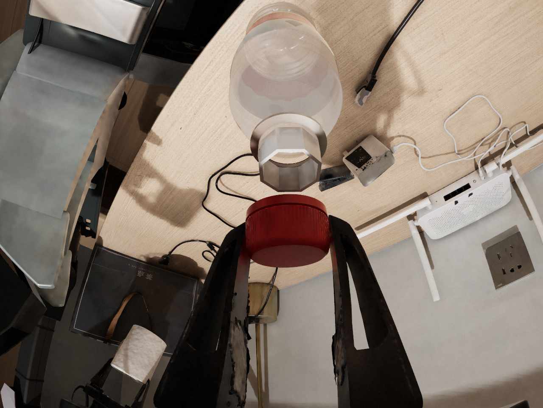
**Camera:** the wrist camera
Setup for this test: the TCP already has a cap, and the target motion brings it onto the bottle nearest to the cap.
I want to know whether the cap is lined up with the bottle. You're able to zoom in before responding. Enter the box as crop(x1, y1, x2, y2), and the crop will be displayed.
crop(200, 120, 370, 290)
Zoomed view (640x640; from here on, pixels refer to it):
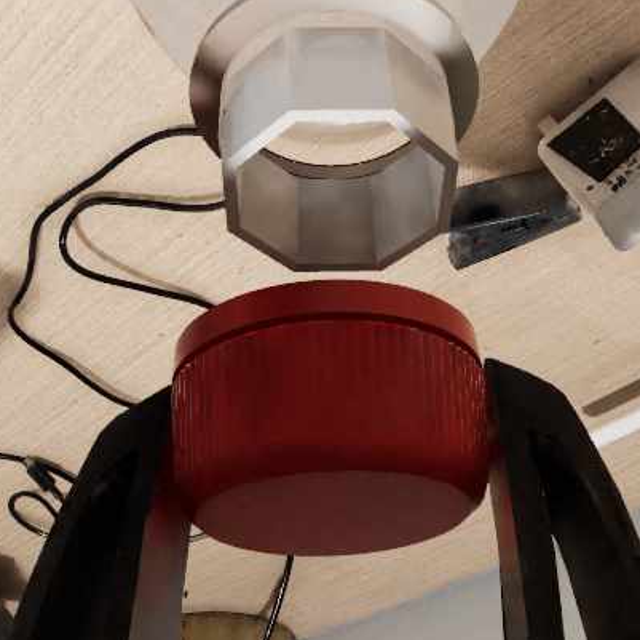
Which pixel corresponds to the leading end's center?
(326, 358)
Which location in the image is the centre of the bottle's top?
(340, 198)
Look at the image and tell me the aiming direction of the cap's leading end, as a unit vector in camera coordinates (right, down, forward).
[-0.02, -0.87, 0.49]
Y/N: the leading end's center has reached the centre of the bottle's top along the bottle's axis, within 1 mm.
no
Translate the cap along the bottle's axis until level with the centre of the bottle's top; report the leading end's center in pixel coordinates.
(322, 252)
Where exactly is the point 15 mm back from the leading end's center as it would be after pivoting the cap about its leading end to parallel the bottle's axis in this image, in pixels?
(329, 490)
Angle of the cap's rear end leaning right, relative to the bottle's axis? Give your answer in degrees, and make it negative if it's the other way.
1
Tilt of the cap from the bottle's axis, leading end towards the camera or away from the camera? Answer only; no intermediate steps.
towards
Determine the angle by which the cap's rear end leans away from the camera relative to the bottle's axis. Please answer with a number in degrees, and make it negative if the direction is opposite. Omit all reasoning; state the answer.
8
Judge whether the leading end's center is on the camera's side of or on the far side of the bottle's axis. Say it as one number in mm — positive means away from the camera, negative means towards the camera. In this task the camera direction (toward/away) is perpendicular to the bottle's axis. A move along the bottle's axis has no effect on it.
8
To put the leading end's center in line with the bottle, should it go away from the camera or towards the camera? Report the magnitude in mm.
towards, 8 mm
